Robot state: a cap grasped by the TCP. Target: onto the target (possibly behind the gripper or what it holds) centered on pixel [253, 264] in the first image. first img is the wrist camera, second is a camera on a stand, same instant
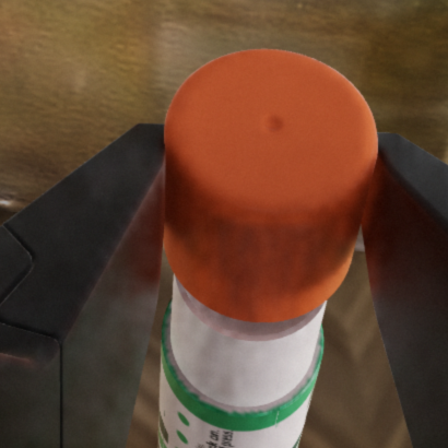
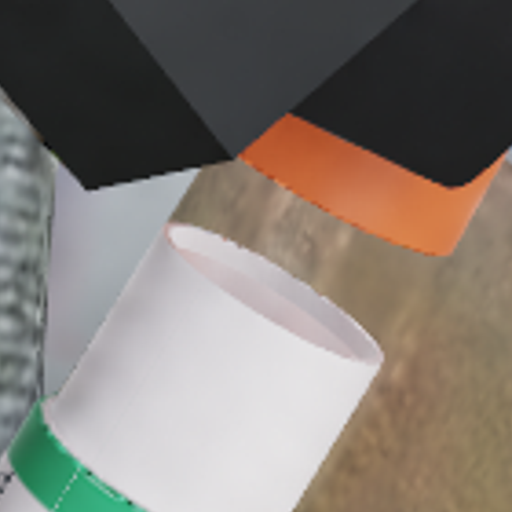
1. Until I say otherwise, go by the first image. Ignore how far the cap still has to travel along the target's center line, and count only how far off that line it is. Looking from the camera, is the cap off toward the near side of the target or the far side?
Near side

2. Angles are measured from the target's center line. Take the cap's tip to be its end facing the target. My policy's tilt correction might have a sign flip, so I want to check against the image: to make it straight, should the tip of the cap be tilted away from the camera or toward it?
The tip should be tilted toward the camera.
